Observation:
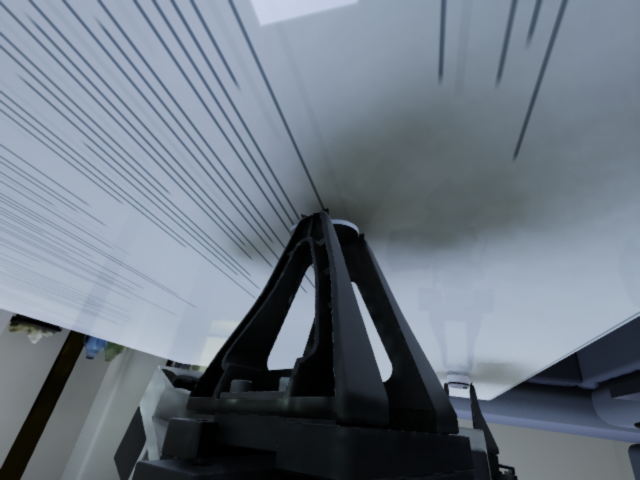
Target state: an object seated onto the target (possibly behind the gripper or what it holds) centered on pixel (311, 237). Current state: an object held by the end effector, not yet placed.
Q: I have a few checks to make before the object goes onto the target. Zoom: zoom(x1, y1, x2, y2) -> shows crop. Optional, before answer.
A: zoom(260, 130, 420, 290)
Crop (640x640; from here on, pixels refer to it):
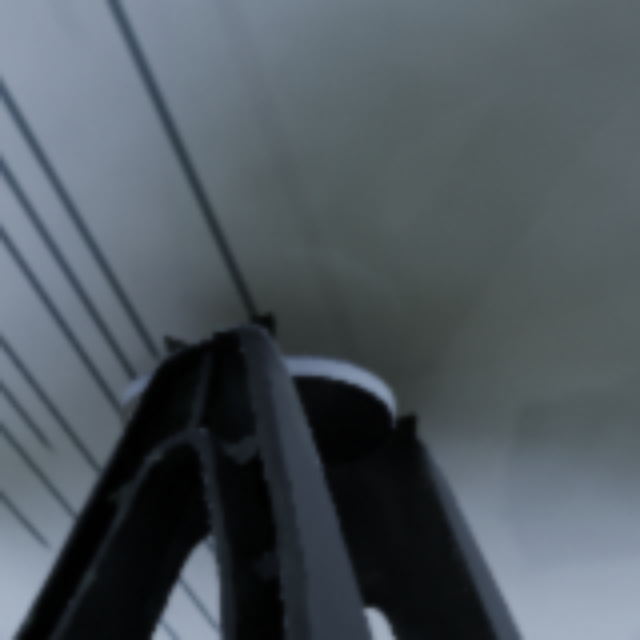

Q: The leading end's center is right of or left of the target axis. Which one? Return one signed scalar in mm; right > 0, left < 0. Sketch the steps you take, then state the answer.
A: Leading end at (300, 399), target at (204, 430)
Gap along the axis ≈ 0.9 mm
Pushed straight on, it lands at (301, 392)
Its miss has a component of 90.2 px right
Scale that way ≈ 9.03 px/mm
Offset = 90.2 / 9.03 = 10.0 mm
So: +10.0

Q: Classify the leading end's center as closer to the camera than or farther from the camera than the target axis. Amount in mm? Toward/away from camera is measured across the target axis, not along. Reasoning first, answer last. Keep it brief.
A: Leading end at (300, 399), target at (204, 430)
Gap along the axis ≈ 0.9 mm
Pushed straight on, it lands at (301, 392)
Its miss has a component of 52.5 px closer to the camera
Scale that way ≈ 4.51 px/mm
Offset = 52.5 / 4.51 = 11.6 mm
So: 11.6 mm closer

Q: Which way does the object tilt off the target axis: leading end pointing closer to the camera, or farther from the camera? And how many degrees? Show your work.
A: If it were straight, the object would be seen about 59° from end-on
It's seen about 59° from end-on
Its tail end leans 59 - 59 = 0°
So: 0°

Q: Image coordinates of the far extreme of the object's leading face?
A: (291, 444)

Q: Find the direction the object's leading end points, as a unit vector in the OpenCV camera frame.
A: [0.03, -0.87, 0.49]

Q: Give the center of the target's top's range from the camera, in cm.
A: 14.9 cm
